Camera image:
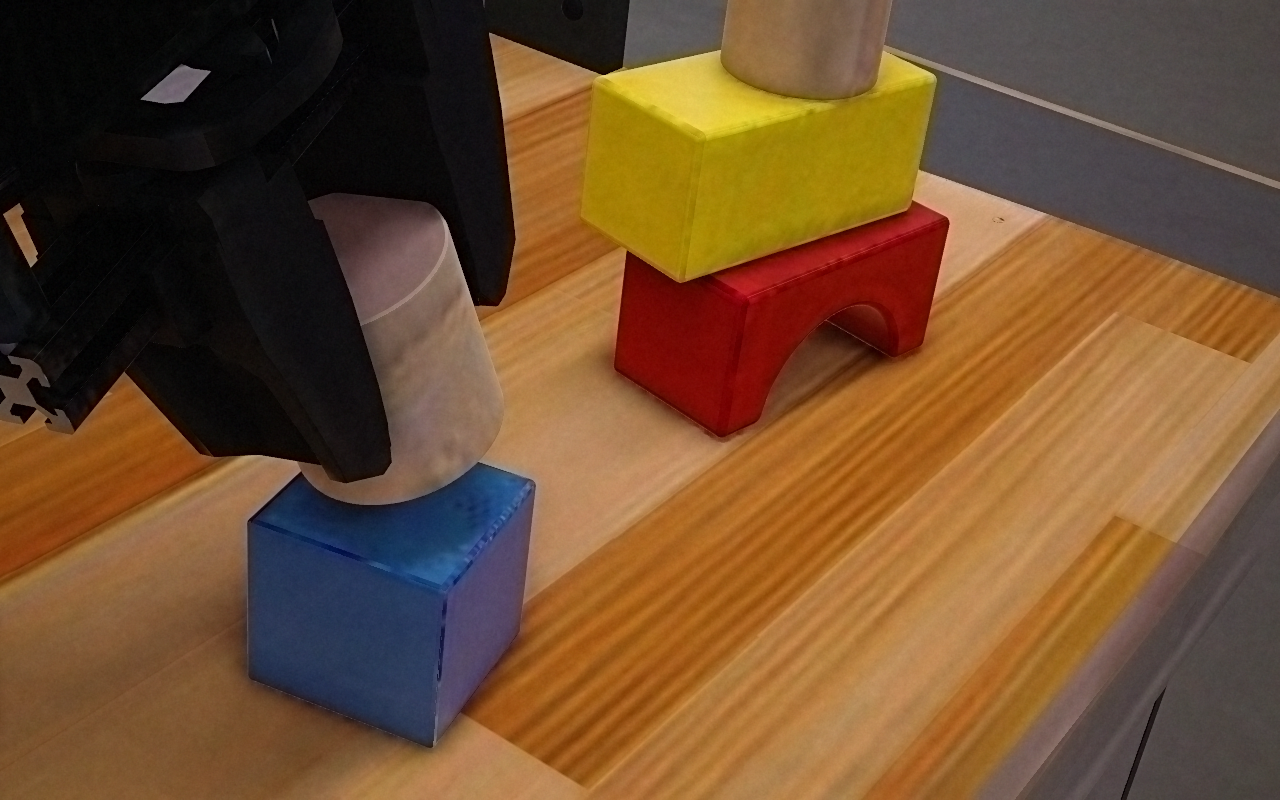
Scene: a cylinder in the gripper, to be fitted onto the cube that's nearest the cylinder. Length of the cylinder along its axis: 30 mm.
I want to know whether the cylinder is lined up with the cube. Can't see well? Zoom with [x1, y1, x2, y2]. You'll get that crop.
[80, 130, 620, 670]
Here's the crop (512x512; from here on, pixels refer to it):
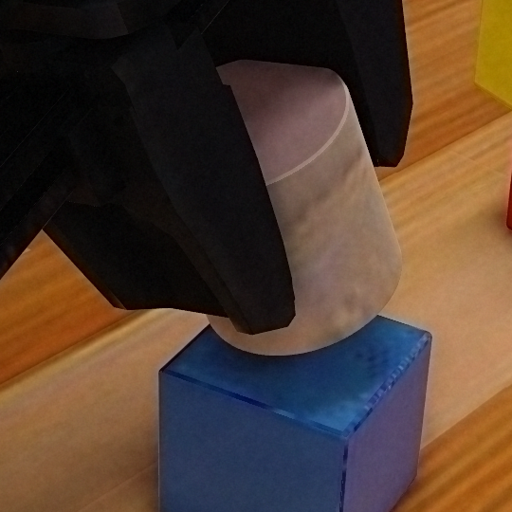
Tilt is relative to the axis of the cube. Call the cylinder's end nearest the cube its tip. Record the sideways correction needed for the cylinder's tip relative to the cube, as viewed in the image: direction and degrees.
Left, 17°
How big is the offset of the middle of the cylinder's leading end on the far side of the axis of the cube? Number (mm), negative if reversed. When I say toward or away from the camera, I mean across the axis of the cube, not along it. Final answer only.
2.0
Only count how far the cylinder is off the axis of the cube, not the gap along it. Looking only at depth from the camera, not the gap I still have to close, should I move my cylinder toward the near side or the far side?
Toward the near side.
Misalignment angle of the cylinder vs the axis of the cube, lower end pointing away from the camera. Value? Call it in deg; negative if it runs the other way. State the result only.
10
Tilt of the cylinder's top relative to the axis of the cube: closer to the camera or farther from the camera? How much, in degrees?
closer, 10°
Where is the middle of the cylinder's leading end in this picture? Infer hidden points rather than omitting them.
(304, 283)
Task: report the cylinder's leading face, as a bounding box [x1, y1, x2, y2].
[207, 214, 403, 358]
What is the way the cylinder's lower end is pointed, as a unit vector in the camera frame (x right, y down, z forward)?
[0.18, 0.72, 0.67]
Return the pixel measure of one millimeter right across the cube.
6.9
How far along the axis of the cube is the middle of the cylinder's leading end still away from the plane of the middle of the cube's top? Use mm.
10.3 mm
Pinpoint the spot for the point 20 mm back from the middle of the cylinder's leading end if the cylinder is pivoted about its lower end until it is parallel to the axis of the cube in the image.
(310, 162)
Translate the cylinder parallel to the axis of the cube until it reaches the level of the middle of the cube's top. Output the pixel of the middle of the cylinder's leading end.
(302, 341)
